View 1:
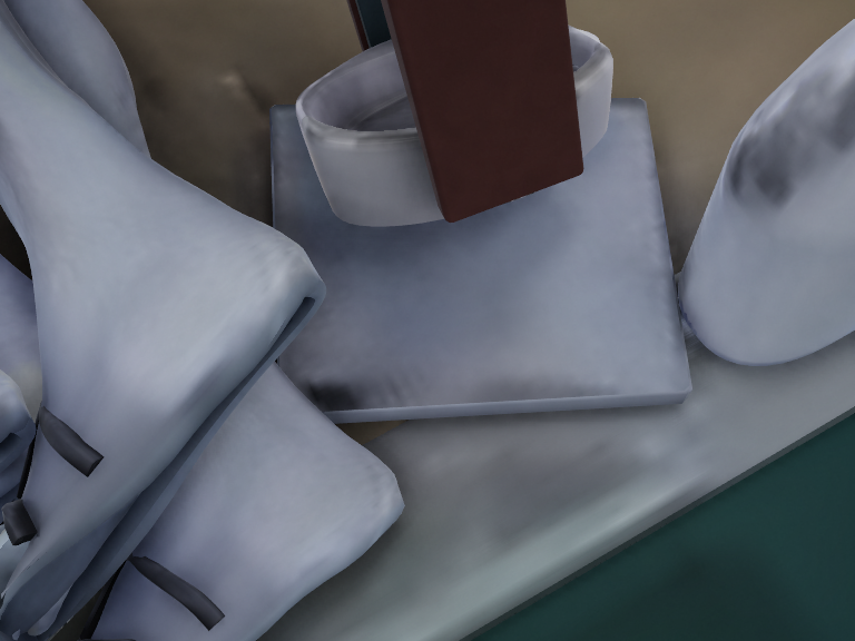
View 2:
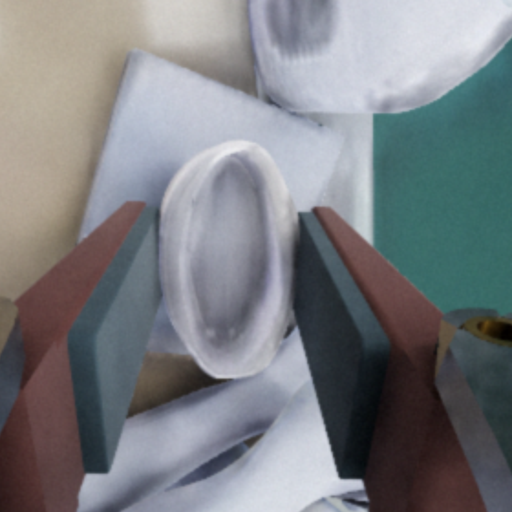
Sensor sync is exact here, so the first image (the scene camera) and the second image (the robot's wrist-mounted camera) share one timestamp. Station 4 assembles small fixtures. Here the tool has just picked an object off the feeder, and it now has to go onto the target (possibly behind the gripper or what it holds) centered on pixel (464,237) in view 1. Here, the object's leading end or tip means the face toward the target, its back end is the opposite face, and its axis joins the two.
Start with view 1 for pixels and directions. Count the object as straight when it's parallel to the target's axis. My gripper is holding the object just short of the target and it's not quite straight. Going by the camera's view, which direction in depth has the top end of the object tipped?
Away from the camera

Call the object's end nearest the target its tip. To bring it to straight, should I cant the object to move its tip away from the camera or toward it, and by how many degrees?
Tip away from the camera, 11°

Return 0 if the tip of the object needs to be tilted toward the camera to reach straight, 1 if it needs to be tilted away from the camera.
1

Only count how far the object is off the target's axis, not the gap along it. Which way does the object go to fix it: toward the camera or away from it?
Toward the camera, 4.2 mm.

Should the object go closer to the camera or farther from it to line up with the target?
Closer

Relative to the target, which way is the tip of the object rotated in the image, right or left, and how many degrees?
Right, 5 degrees

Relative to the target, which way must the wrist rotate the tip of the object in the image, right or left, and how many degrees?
Left, 5 degrees

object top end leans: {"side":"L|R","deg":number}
{"side":"L","deg":5}
